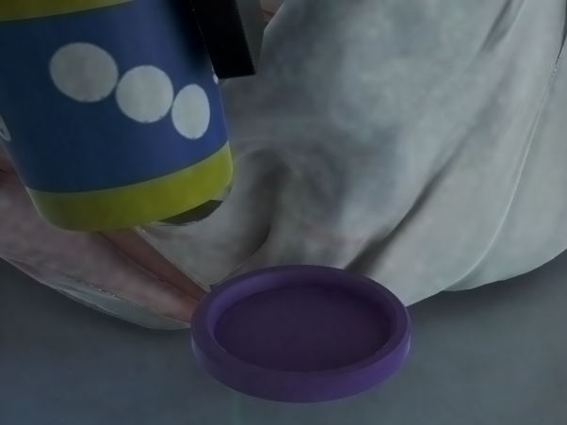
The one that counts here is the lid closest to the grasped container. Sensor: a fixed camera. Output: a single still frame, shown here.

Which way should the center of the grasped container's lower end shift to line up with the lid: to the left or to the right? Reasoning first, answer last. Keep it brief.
Bottom at (140, 193), lid at (303, 316)
Gap along the axis ≈ 32.5 mm
Pushed straight in, it lands at (155, 325)
Its miss has a component of 148.4 px to the left
Scale that way ≈ 4.49 px/mm
Offset = 148.4 / 4.49 = 33.1 mm
Answer: Right
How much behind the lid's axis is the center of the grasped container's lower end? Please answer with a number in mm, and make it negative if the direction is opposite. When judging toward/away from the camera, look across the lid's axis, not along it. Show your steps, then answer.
Bottom at (140, 193), lid at (303, 316)
Gap along the axis ≈ 32.5 mm
Pushed straight in, it lands at (155, 325)
Its miss has a component of 4.2 px toward the viewer
Scale that way ≈ 2.39 px/mm
Offset = 4.2 / 2.39 = 1.8 mm
Answer: -1.8
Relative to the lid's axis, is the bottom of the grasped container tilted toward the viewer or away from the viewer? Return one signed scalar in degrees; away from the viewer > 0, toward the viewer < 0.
-6
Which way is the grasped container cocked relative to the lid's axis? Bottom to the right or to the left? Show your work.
Bottom at (140, 193)
30 mm back along its center line: (88, 39)
If it were straight, that would be at (123, 42)
The difference has a component of 36.4 px to the left
At about 5.93 px/mm, that's 36.4 / 5.93 = 6.1 mm
Its upper end leans asin(6.1 / 30) = 12° that way, so its bottom points to the right
Answer: Right
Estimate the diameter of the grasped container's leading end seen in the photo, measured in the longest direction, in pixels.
199
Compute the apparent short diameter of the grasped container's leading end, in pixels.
59
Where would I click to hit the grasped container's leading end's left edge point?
(41, 211)
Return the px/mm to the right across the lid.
4.3
